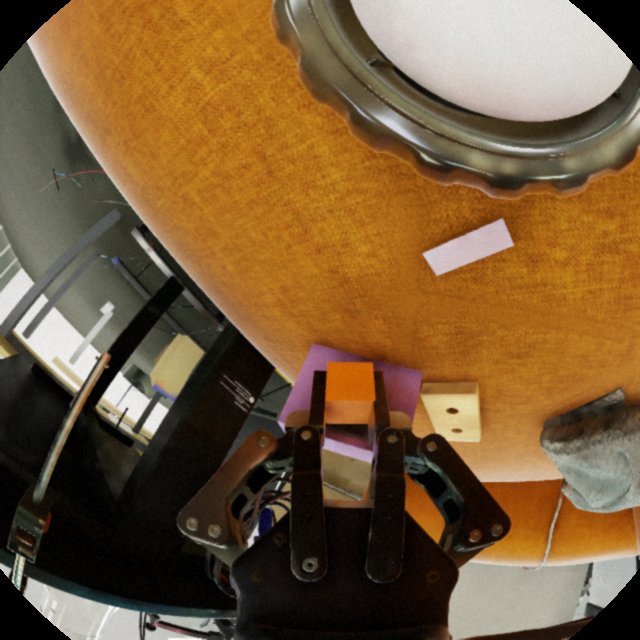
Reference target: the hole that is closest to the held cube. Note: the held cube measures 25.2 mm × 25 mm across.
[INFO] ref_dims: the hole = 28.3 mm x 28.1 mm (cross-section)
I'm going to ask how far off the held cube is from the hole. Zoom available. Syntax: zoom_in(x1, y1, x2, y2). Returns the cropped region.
zoom_in(300, 360, 420, 480)
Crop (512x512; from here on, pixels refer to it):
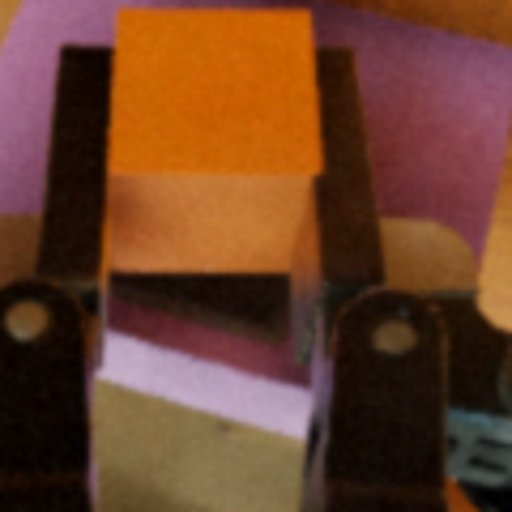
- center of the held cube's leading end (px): (207, 193)
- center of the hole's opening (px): (205, 209)
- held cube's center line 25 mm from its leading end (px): (215, 89)
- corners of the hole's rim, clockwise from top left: (143, 99), (325, 149), (271, 327), (78, 269)
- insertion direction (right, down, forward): [0.07, 0.63, 0.77]
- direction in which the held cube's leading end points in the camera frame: [0.04, 0.75, 0.66]
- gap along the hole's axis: 5.4 mm
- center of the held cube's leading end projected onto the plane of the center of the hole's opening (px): (206, 207)
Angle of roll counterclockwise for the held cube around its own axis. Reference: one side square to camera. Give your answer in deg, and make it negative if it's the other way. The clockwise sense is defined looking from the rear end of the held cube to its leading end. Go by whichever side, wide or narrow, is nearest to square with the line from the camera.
+4
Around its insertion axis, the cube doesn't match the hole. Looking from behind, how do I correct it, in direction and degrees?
Clockwise by 17°
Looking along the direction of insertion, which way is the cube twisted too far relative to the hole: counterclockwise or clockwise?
counterclockwise
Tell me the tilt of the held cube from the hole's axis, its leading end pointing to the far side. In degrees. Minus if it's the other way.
-10
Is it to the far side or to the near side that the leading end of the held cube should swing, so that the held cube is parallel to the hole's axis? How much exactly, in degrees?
far side, 10°
